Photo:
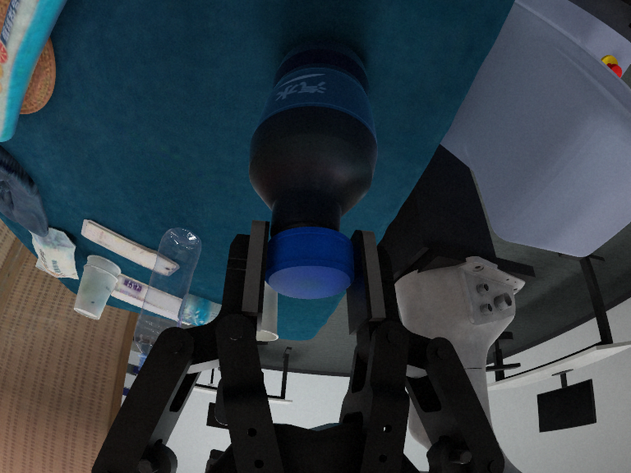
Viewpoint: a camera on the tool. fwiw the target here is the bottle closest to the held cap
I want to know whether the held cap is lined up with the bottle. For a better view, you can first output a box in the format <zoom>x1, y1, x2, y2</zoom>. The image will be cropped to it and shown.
<zoom>260, 170, 400, 310</zoom>
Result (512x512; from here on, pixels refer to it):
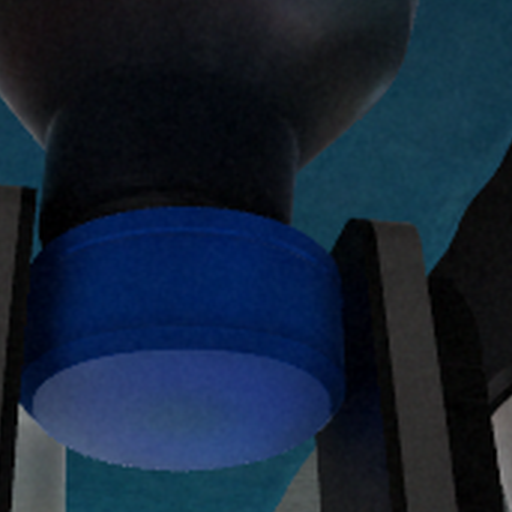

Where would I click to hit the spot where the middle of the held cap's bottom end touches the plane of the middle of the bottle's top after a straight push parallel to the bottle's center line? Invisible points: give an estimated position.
(184, 266)

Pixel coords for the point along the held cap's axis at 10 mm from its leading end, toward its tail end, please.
(184, 373)

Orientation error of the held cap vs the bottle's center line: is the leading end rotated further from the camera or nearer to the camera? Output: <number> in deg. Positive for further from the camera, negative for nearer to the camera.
1

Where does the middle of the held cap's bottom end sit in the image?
(182, 291)

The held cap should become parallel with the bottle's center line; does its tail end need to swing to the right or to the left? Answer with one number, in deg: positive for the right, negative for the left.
-5

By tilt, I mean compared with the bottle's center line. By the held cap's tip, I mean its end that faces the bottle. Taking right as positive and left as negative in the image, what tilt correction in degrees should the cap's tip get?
5°

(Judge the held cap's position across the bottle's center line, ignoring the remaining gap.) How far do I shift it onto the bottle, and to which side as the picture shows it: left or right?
3 mm to the left

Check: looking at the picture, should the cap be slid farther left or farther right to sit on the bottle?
Farther left

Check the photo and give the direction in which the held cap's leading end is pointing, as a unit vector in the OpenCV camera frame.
[-0.02, -0.83, 0.56]

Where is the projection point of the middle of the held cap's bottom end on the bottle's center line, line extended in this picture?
(158, 281)

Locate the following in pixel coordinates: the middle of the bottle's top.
(161, 256)
